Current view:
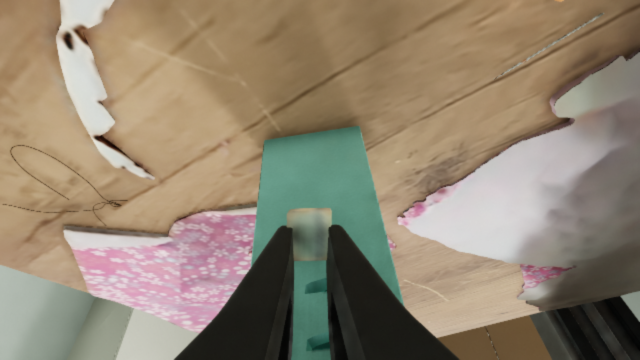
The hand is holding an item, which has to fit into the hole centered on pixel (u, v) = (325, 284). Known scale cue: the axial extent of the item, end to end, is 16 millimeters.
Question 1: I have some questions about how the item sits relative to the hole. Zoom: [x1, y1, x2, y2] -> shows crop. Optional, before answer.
[240, 140, 460, 360]
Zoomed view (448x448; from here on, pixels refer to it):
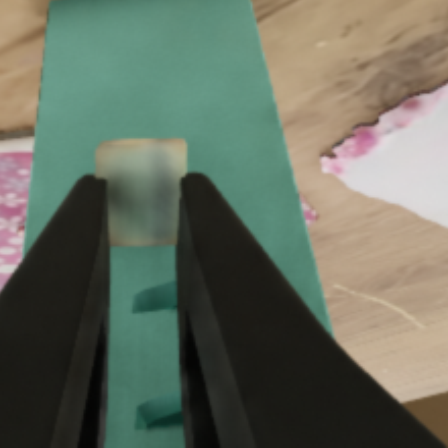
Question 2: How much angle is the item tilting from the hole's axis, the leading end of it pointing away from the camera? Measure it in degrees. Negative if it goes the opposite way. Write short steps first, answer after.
If it were straight, the item would be seen about 31° from end-on
It's seen about 42° from end-on
Its rear end leans 42 - 31 = 11° farther from the camera, so its leading end points closer to the camera
Answer: -11
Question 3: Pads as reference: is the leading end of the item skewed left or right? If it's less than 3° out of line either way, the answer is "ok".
ok
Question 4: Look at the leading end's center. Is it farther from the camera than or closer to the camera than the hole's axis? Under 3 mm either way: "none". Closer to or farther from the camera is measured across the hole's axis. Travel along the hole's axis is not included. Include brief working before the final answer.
Leading end at (140, 242), hole at (173, 294)
Gap along the axis ≈ 35.4 mm
Pushed straight in, it lands at (177, 351)
Its miss has a component of 55.4 px closer to the camera
Scale that way ≈ 5.82 px/mm
Offset = 55.4 / 5.82 = 9.5 mm
Answer: closer
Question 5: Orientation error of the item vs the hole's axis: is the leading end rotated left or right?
left
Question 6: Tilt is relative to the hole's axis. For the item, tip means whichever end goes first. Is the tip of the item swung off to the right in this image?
No.
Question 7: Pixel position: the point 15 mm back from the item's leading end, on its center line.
(141, 146)
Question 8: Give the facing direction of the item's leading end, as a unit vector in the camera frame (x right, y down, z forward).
[-0.02, 0.84, 0.55]
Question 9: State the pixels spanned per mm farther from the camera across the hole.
5.5
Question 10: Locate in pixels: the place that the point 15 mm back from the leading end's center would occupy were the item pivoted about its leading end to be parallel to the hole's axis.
(117, 171)
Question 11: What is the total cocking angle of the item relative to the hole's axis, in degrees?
16°
